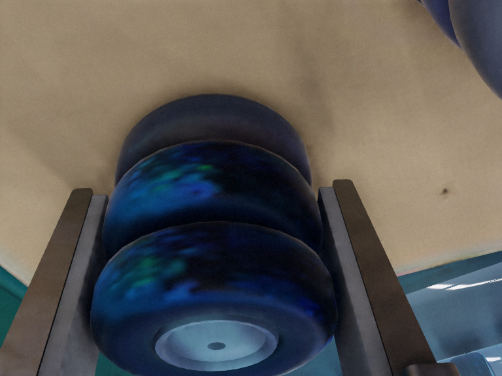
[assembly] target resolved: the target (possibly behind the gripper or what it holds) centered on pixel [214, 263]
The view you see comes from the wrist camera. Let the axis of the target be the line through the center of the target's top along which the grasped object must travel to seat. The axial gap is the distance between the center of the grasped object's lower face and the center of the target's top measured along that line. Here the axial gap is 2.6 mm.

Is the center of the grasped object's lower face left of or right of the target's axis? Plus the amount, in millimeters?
right, 0.2 mm
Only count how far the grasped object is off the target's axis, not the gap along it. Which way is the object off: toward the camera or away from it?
Away from the camera, 1.5 mm.
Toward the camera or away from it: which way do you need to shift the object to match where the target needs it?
Toward
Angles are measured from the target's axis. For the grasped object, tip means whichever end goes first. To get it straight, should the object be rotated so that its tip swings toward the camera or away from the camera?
Away from the camera
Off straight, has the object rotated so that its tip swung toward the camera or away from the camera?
Toward the camera
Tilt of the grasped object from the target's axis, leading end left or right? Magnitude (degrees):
0°
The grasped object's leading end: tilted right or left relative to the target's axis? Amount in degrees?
0°
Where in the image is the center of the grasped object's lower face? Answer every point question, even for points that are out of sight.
(216, 279)
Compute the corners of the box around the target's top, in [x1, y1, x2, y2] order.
[110, 193, 314, 316]
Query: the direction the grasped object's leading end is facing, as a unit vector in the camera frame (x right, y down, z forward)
[-0.06, -0.75, 0.66]
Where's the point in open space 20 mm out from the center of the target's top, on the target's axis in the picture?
(216, 361)
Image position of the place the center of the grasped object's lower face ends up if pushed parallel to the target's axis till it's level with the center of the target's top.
(215, 268)
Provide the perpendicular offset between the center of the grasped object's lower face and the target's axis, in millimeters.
1.6 mm
